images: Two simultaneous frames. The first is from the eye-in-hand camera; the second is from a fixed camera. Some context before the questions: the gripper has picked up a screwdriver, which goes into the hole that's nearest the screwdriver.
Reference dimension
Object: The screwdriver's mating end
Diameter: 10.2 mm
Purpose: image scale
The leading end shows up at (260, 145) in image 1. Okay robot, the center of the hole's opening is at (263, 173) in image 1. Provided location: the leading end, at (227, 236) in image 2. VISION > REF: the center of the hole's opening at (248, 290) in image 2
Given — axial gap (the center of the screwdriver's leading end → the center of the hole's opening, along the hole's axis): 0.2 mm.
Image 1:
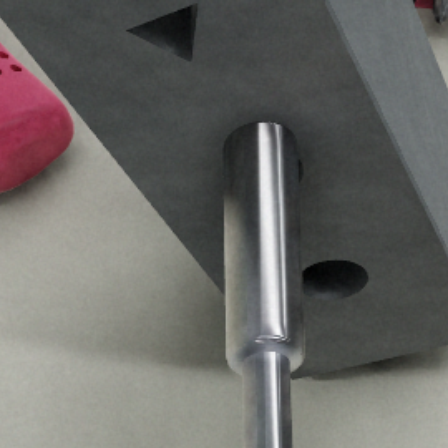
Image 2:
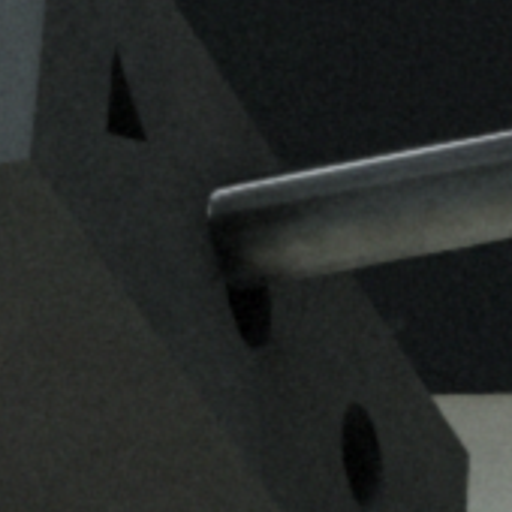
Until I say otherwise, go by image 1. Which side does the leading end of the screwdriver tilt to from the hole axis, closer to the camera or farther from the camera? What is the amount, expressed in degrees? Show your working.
If it were straight, the screwdriver would be seen about 52° from end-on
It's seen about 51° from end-on
Its rear end leans 52 - 51 = 1° closer to the camera, so its leading end points farther from the camera
Final answer: 1 degree farther
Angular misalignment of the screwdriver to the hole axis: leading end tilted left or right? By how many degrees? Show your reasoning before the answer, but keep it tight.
Leading end at (260, 145)
30 mm back along its center line: (265, 339)
If it were straight, that would be at (262, 339)
The difference has a component of 3.3 px right
At about 7.79 px/mm, that's 3.3 / 7.79 = 0.4 mm
Its rear end leans asin(0.4 / 30) = 1° that way, so its leading end points left
Final answer: 1 degree left
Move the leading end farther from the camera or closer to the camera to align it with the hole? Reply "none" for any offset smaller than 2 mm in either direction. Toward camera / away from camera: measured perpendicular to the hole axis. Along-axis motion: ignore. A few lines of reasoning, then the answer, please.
Image 1: leading end at (260, 145), hole at (263, 173)
Image 2: leading end at (227, 236), hole at (248, 290)
Let g be the gap along the axis, d the offset away from image 1's camera, and s the offset to the right in image 1
s ≈ -0.4 mm
In image 1 it looks -3.7 mm out along the axis: 0.8 g + 0.61 d = -3.7
In image 2 it looks -5.2 mm across the axis (down is positive): 0.86 d - 0.52 s = -5.2
Solving: g = 0.2 mm, d = -6.3 mm
Final answer: Farther
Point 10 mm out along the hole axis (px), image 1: (263, 234)
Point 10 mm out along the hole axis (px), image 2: (349, 272)
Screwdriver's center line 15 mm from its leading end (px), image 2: (380, 206)
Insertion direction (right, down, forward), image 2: [-0.94, 0.17, 0.29]
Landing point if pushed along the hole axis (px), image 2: (225, 236)
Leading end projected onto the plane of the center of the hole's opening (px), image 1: (260, 143)
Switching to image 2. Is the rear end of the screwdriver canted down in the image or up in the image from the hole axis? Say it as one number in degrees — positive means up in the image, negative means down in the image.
1
